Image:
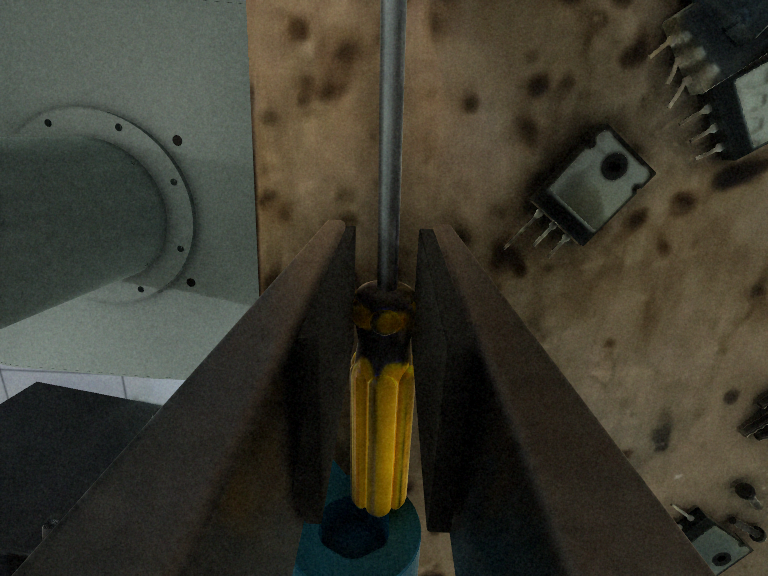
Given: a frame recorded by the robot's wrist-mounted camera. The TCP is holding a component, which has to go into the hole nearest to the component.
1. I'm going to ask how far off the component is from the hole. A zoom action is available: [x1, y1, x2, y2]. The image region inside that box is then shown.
[150, 216, 510, 576]
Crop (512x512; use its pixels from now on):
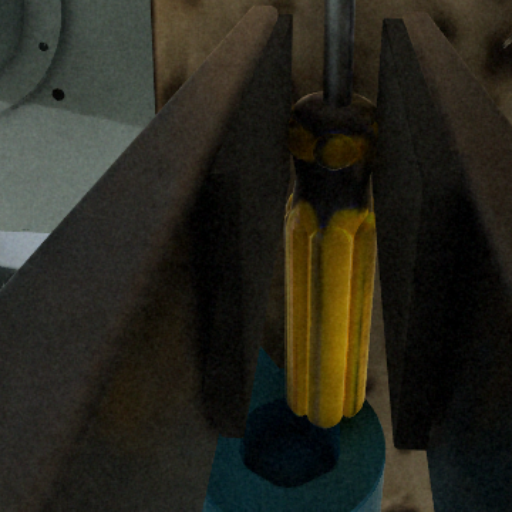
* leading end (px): (325, 395)
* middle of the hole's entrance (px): (290, 437)
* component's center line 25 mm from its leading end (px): (327, 306)
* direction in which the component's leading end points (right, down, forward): [-0.03, 0.90, 0.43]
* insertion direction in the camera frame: [-0.04, 0.95, 0.32]
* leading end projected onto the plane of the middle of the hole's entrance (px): (324, 399)
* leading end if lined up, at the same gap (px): (290, 434)

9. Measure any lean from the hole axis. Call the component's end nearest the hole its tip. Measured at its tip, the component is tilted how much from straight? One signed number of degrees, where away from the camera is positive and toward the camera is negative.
+7°

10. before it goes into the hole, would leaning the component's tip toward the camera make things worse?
no

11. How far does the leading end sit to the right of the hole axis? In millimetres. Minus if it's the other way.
7

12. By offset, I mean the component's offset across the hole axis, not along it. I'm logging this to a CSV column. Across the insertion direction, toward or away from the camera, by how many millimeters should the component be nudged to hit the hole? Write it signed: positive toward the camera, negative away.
10

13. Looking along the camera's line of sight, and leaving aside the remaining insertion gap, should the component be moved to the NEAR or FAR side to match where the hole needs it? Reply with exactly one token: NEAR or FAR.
NEAR

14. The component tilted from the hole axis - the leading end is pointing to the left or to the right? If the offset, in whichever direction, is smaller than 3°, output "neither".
neither
